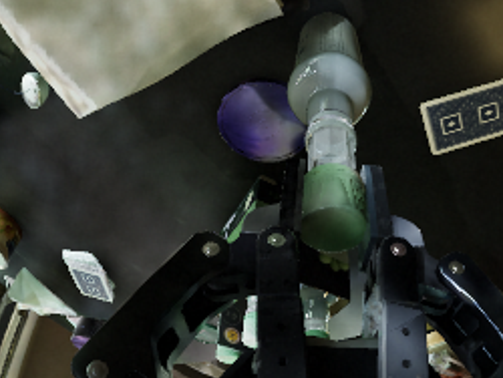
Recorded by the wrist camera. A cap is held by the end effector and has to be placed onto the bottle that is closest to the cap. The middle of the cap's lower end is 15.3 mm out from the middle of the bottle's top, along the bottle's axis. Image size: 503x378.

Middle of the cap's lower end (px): [332, 187]
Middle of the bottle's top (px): [331, 169]
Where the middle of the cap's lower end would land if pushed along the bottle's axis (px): [331, 162]
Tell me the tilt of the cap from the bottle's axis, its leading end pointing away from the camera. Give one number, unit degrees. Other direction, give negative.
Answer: 1
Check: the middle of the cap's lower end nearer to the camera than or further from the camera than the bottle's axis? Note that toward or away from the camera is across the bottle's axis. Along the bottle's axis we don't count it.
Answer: Nearer
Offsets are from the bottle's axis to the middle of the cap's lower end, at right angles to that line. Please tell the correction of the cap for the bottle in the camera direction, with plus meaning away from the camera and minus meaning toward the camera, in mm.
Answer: +3.8 mm
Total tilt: 1°
